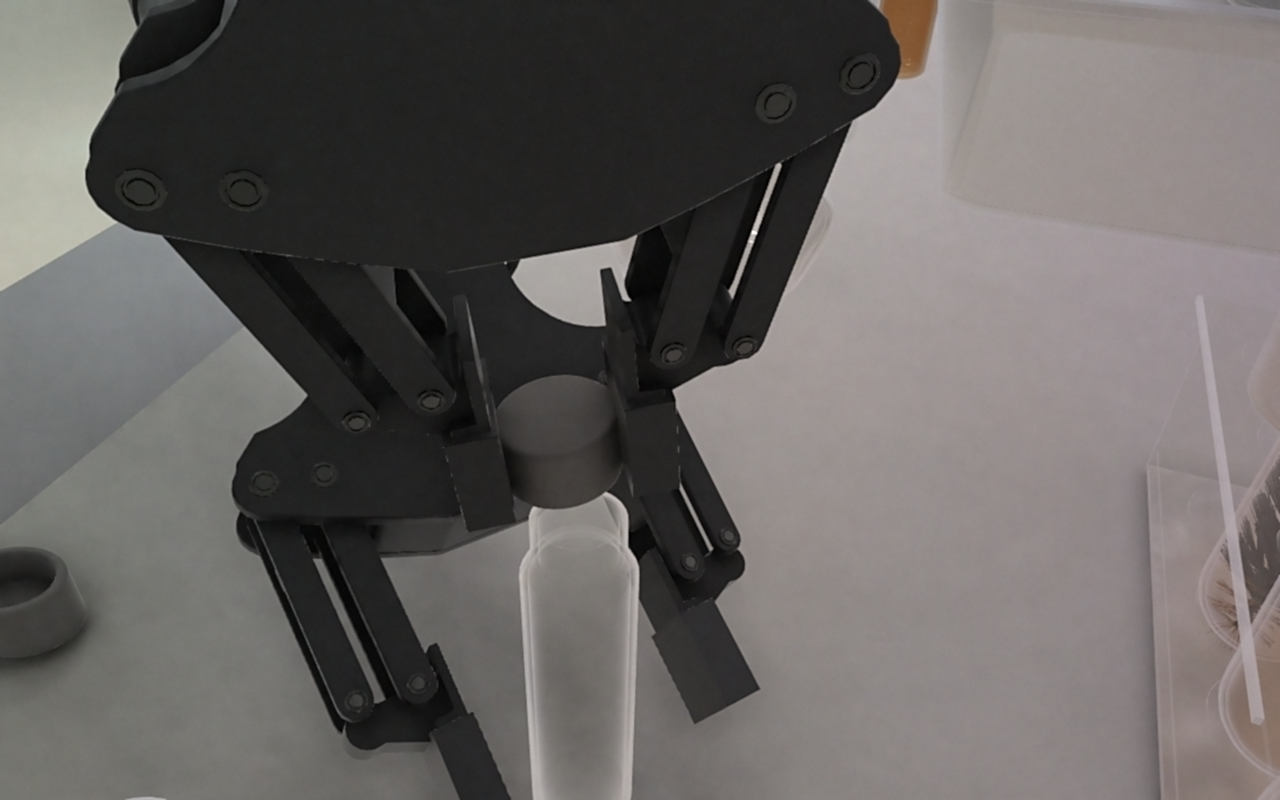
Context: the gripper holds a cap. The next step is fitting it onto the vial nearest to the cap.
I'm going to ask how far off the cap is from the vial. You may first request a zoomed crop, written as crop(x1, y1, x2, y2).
crop(400, 350, 650, 600)
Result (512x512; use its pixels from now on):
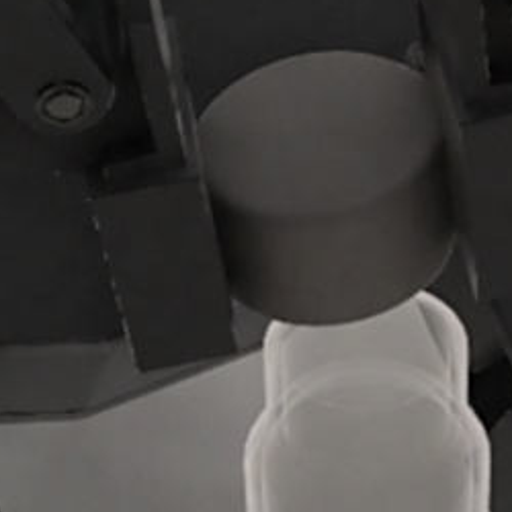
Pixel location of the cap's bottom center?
[335, 240]
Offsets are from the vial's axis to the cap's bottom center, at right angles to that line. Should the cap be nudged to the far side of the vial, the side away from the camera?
No
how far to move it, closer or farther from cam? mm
closer, 7.9 mm
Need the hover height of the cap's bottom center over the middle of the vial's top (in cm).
0.30 cm
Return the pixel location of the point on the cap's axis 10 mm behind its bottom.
[319, 149]
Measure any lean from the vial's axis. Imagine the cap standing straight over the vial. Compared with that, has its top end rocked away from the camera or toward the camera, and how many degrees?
Toward the camera, 4 degrees.
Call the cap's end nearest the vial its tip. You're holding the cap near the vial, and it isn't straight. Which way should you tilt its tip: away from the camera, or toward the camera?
toward
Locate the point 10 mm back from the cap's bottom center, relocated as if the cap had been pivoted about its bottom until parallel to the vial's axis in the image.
[333, 142]
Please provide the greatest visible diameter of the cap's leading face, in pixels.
248 px
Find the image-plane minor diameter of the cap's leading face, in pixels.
170 px
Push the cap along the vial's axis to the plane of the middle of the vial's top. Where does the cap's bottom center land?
[336, 267]
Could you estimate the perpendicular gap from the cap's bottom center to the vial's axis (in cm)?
0.83 cm
